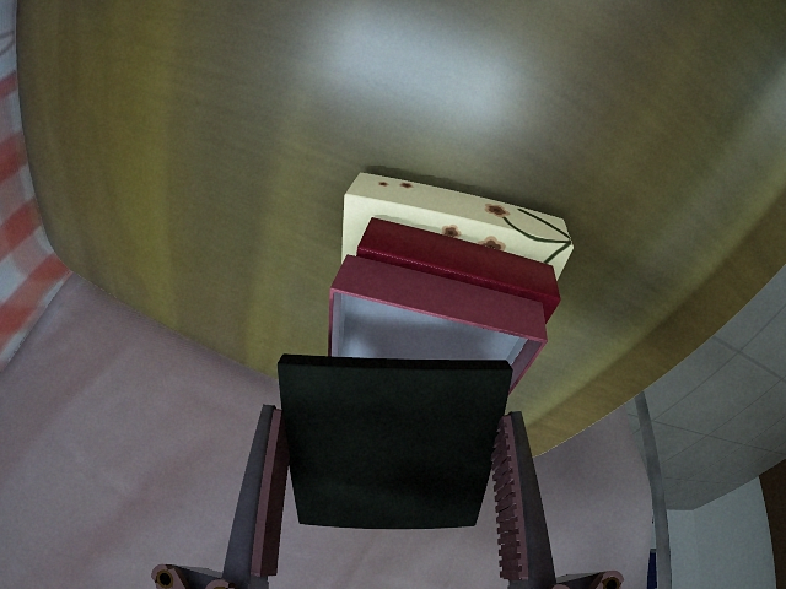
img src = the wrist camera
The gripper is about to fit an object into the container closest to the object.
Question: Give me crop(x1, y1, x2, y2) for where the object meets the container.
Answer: crop(140, 129, 600, 589)
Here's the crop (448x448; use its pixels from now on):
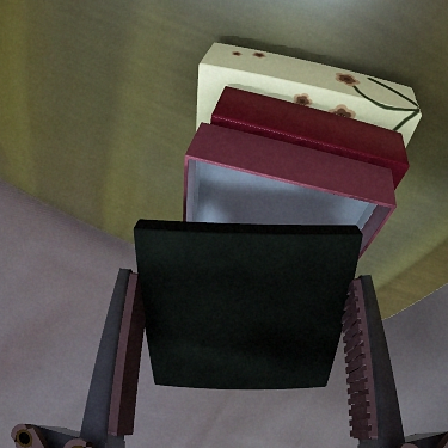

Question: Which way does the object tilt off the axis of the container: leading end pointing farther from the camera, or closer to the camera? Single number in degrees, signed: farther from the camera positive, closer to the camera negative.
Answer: 28

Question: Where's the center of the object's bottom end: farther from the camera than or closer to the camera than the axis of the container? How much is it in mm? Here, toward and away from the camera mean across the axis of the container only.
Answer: 0 mm

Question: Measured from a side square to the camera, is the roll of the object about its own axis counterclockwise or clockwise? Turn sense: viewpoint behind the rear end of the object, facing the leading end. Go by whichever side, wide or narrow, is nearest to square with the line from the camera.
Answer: clockwise

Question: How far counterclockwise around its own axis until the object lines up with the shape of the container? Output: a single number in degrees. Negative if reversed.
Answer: -9

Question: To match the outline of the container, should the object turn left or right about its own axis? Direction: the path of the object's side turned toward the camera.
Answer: right
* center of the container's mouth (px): (270, 245)
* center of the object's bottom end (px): (244, 313)
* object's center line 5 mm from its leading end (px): (244, 321)
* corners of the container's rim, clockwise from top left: (187, 157), (392, 207), (324, 300), (184, 267)
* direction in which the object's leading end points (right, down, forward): [-0.02, -0.27, 0.96]

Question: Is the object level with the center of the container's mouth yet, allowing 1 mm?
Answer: no
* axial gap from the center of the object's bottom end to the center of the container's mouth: 35 mm
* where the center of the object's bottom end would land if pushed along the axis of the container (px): (259, 244)
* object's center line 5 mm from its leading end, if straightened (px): (241, 325)
